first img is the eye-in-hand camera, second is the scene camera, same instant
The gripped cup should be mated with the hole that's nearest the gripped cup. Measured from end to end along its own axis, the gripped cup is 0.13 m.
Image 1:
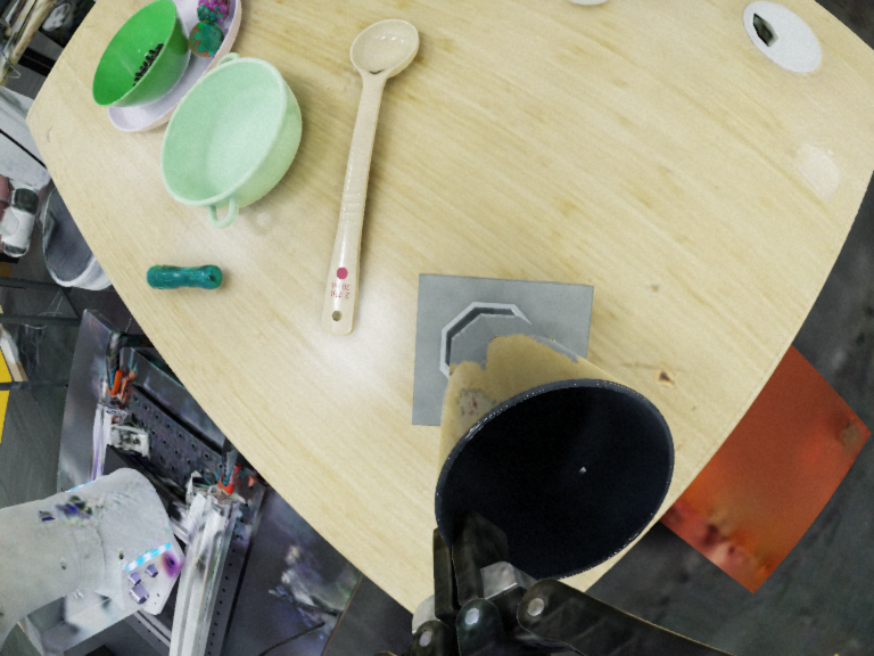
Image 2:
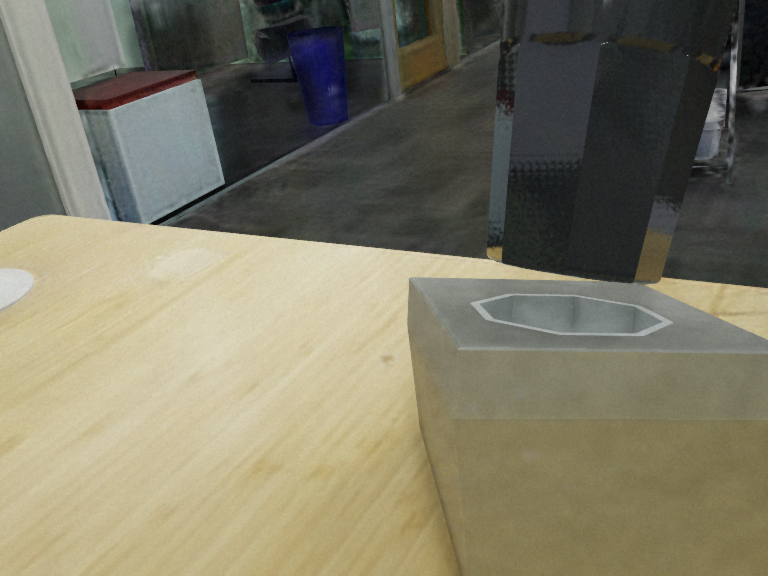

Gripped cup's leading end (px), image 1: [494, 357]
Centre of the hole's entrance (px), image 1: [490, 352]
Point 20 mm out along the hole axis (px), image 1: [494, 360]
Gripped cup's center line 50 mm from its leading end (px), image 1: [512, 392]
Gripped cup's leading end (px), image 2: [570, 271]
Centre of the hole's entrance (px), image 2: [568, 312]
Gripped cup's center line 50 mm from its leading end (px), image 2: [596, 111]
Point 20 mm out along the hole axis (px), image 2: [573, 250]
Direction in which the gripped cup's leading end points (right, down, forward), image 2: [-0.13, 0.98, 0.12]
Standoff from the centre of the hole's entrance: 13.3 mm
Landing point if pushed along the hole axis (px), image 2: [566, 312]
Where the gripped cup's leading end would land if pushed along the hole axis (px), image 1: [491, 351]

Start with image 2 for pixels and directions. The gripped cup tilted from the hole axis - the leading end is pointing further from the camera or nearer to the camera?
Nearer

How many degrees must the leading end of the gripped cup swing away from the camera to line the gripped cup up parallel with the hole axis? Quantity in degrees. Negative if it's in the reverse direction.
5

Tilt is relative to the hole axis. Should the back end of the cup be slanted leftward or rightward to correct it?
It should be slanted leftward.

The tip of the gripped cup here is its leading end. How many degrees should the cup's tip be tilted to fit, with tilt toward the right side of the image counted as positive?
5°

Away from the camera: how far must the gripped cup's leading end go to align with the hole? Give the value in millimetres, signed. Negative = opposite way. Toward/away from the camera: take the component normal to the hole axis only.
-0.3
